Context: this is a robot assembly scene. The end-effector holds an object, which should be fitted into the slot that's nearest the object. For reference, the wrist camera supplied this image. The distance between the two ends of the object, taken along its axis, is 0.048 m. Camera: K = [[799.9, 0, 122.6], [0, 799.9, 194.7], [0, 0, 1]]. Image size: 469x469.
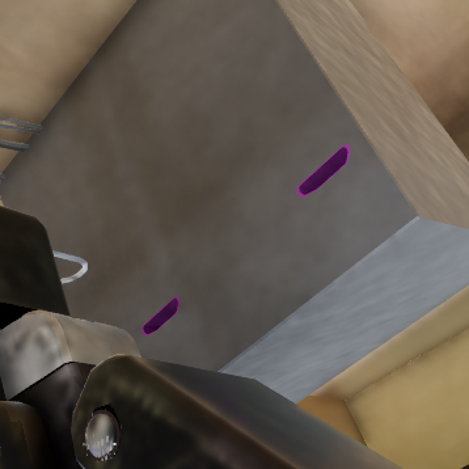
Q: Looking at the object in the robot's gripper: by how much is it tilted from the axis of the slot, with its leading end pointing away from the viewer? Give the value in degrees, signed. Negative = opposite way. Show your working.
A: Leading end at (80, 275)
10 mm back along its center line: (44, 265)
If it were straight, that would be at (39, 271)
The difference has a component of 3.7 px toward the viewer
At about 3.04 px/mm, that's 3.7 / 3.04 = 1.2 mm
Its rear end leans asin(1.2 / 10) = 7° that way, so its leading end points away from the viewer
Answer: 7
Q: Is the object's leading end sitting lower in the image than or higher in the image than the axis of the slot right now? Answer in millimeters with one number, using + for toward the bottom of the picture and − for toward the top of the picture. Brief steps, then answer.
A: Leading end at (80, 275), slot at (161, 317)
Gap along the axis ≈ 19.1 mm
Pushed straight in, it lands at (151, 282)
Its miss has a component of 34.7 px toward the top of the picture
Scale that way ≈ 4.79 px/mm
Offset = 34.7 / 4.79 = 7.2 mm
Answer: -7.2
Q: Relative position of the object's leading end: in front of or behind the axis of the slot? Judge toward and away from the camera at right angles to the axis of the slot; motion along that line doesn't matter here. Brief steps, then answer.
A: Leading end at (80, 275), slot at (161, 317)
Gap along the axis ≈ 19.1 mm
Pushed straight in, it lands at (151, 282)
Its miss has a component of 12.4 px away from the viewer
Scale that way ≈ 3.26 px/mm
Offset = 12.4 / 3.26 = 3.8 mm
Answer: Behind
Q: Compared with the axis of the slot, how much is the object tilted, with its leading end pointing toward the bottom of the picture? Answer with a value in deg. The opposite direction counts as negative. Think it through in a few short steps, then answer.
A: Leading end at (80, 275)
10 mm back along its center line: (44, 265)
If it were straight, that would be at (39, 271)
The difference has a component of 6.0 px toward the top of the picture
At about 5.31 px/mm, that's 6.0 / 5.31 = 1.1 mm
Its rear end leans asin(1.1 / 10) = 6° that way, so its leading end points toward the bottom of the picture
Answer: 6
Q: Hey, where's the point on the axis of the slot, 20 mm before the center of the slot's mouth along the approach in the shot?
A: (85, 313)
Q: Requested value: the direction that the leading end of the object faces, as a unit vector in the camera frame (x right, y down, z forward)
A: [0.66, 0.26, 0.71]
